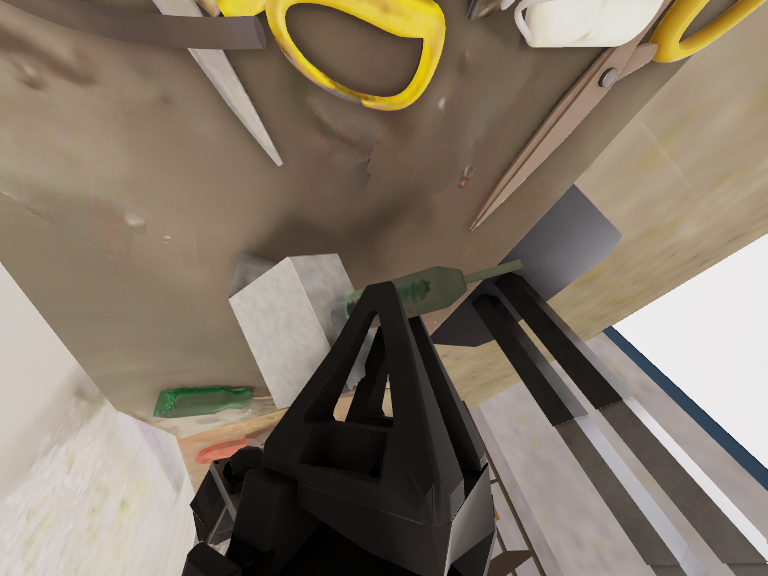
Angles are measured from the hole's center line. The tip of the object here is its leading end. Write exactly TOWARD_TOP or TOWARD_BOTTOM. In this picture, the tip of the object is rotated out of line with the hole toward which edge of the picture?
TOWARD_TOP

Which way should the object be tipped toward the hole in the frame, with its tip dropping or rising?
dropping

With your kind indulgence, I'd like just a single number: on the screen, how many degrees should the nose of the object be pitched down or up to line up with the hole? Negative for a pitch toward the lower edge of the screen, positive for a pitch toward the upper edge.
-7°

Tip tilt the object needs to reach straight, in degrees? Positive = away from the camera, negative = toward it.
+3°

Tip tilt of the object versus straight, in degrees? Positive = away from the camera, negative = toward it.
-3°

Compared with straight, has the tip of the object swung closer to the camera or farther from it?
closer

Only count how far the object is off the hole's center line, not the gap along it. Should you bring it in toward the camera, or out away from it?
In toward the camera

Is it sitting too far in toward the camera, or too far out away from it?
Too far out away from it

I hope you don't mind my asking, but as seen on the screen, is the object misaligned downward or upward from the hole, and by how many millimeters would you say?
Upward, 2.9 mm
